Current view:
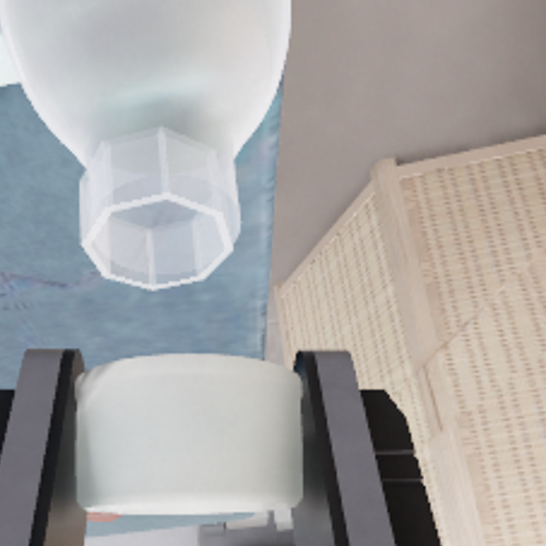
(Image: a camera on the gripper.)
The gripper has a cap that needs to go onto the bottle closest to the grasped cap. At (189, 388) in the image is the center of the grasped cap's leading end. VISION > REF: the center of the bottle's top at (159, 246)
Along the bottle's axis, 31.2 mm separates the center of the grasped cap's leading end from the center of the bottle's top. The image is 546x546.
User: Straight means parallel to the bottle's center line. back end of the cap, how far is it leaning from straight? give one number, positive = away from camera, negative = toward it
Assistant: +9°
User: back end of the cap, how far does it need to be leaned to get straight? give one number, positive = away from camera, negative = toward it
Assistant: -9°
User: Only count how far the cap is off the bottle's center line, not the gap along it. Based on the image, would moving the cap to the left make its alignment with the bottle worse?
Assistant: No
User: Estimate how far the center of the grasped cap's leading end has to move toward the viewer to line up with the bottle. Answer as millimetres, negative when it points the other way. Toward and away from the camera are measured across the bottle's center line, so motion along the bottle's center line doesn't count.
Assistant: -9
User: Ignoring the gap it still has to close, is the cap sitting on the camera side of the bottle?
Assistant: Yes
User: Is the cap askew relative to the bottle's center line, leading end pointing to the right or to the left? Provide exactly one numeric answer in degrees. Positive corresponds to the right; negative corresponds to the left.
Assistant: +4
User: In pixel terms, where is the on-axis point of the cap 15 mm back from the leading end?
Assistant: (190, 494)
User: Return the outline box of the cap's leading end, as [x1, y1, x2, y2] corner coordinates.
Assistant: [75, 353, 301, 412]
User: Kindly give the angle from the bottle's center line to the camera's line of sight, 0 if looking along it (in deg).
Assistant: 53 degrees
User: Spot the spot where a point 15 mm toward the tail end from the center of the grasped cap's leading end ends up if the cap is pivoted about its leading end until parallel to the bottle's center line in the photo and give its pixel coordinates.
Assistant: (198, 490)
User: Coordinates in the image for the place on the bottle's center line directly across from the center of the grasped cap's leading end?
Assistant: (173, 413)
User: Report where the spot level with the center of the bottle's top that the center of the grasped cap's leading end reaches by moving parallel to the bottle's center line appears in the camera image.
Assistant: (172, 209)
